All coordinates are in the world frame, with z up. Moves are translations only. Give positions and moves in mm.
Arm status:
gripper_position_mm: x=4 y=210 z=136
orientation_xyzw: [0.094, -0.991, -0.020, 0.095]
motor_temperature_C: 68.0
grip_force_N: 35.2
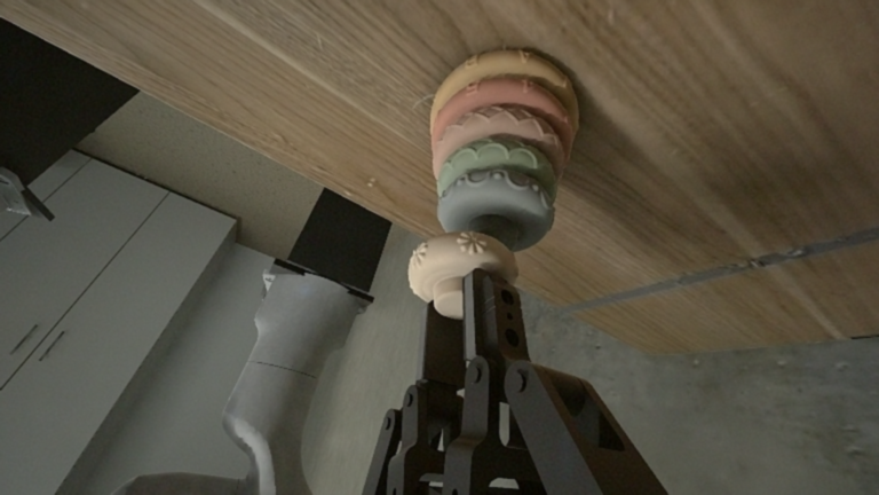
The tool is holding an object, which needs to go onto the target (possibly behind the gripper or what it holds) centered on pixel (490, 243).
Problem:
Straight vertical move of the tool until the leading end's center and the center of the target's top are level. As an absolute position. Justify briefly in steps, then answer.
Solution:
Now at x=4 y=210 z=136
Move by x=0 y=0 z=-12
x: 4 + 0 = 4
y: 210 + 0 = 210
z: 136 - 12 = 124
Answer: x=4 y=210 z=124
